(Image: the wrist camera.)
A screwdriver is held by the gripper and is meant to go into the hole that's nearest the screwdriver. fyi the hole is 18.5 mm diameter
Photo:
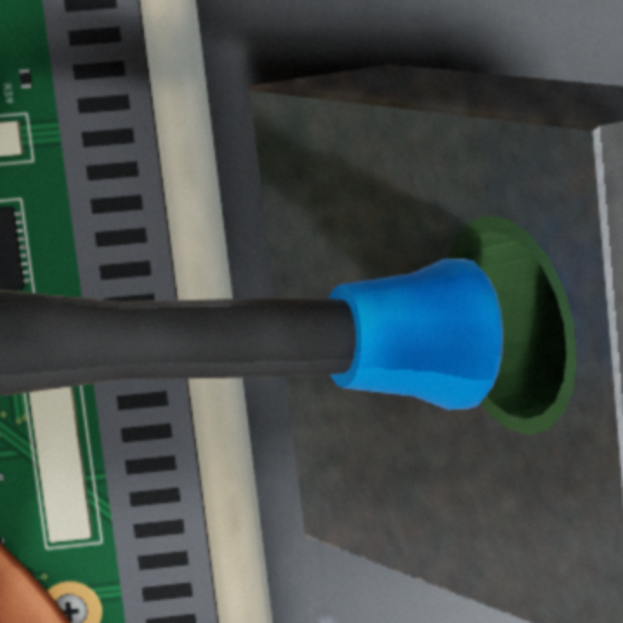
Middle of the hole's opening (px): (508, 326)
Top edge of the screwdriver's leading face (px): (470, 259)
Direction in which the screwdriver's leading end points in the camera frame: [0.85, -0.04, 0.53]
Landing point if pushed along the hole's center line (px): (517, 323)

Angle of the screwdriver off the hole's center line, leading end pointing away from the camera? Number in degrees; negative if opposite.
-7.6

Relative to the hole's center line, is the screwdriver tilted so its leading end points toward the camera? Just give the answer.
Yes
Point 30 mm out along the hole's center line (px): (234, 394)

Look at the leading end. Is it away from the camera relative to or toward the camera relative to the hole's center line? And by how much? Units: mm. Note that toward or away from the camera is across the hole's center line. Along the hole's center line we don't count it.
Toward, 1.6 mm
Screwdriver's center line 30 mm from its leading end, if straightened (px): (193, 403)
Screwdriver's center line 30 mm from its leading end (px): (165, 339)

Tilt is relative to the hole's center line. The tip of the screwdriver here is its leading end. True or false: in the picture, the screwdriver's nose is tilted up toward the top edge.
False
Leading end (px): (475, 333)
